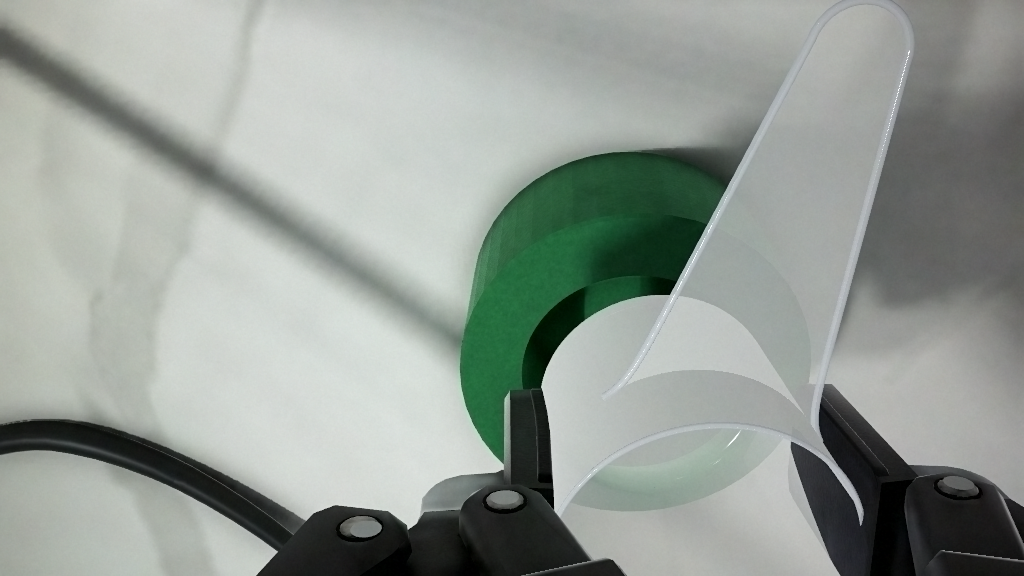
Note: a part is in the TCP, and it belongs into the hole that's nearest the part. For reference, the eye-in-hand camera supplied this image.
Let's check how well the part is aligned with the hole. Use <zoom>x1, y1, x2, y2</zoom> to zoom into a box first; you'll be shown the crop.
<zoom>464, 16, 1024, 576</zoom>
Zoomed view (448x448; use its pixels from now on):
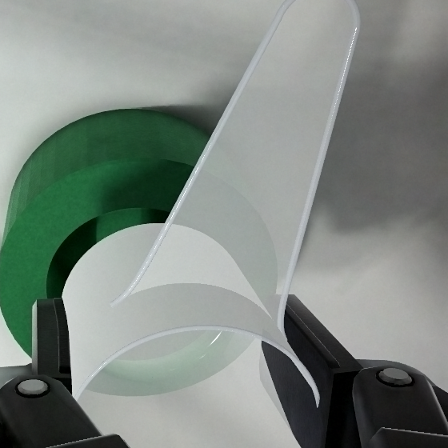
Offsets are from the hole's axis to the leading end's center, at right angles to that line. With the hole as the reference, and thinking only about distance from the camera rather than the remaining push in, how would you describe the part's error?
Closer to the camera than the target
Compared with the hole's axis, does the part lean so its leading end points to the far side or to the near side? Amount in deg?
Far side, 1°
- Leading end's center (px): (150, 300)
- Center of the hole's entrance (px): (135, 288)
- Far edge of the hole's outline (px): (147, 359)
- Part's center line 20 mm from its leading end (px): (165, 348)
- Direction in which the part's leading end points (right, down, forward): [-0.03, -0.42, 0.91]
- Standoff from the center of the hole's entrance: 13.2 mm
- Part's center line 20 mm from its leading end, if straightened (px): (158, 350)
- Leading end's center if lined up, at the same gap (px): (139, 316)
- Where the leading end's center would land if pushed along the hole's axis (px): (145, 272)
